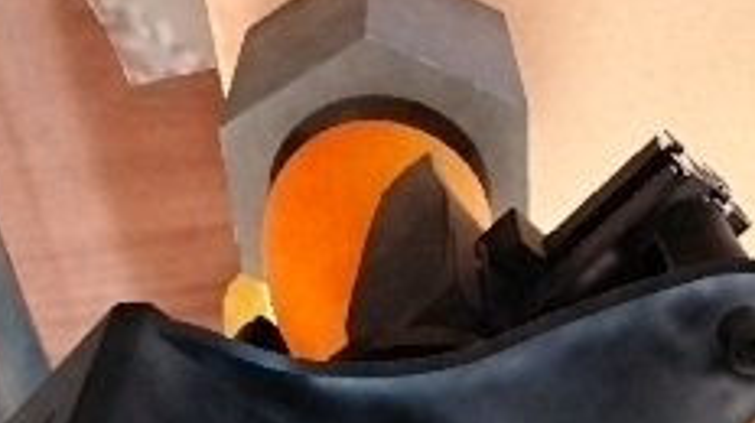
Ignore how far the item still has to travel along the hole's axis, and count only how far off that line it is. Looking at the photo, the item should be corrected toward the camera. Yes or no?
Yes
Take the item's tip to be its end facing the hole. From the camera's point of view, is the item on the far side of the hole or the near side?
The far side
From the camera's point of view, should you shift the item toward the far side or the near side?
The near side
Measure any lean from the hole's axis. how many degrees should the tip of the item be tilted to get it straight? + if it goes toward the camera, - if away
+7°
